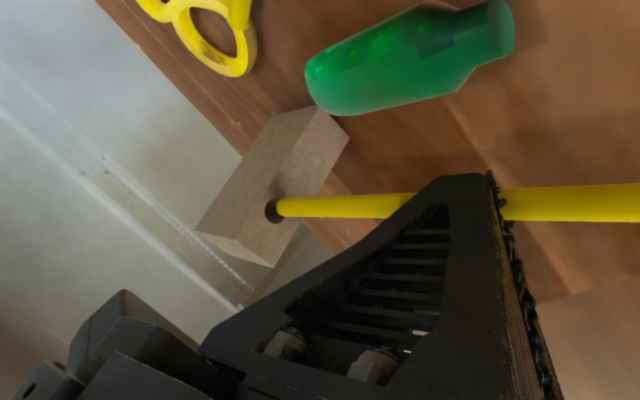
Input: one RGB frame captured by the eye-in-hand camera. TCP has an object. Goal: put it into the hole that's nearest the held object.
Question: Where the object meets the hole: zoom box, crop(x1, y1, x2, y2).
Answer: crop(240, 170, 340, 270)
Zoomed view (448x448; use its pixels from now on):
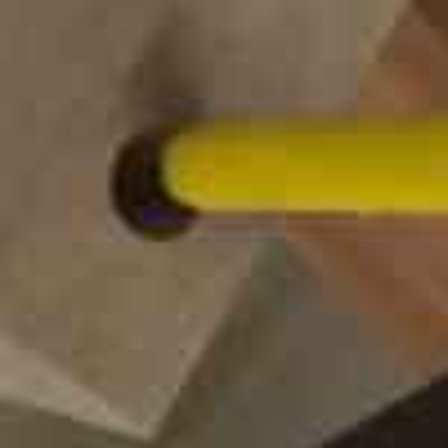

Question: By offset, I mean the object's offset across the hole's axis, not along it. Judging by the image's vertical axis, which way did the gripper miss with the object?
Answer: Up

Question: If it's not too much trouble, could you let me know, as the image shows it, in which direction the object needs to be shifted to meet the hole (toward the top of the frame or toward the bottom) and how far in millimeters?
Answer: Toward the bottom of the frame, 1.9 mm

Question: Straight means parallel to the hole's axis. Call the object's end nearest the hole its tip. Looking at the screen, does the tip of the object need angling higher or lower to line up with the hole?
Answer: Higher

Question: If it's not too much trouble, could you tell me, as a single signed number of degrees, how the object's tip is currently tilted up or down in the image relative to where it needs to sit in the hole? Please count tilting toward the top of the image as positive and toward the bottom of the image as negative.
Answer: -3°

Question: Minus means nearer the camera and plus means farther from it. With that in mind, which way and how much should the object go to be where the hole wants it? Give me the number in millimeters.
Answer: -1.9 mm

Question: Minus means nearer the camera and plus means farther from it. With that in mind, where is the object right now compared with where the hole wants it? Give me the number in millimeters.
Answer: +1.9 mm

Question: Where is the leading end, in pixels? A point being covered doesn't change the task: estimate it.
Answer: [185, 167]

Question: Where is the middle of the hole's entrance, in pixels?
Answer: [159, 184]

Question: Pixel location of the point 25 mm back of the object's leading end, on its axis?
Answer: [355, 167]

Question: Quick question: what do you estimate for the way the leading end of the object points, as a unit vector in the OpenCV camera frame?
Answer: [-0.66, 0.01, 0.75]

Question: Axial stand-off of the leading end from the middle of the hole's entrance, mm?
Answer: 1.4 mm

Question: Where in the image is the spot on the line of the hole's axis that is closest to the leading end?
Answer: [167, 185]

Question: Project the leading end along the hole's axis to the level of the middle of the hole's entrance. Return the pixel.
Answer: [177, 166]
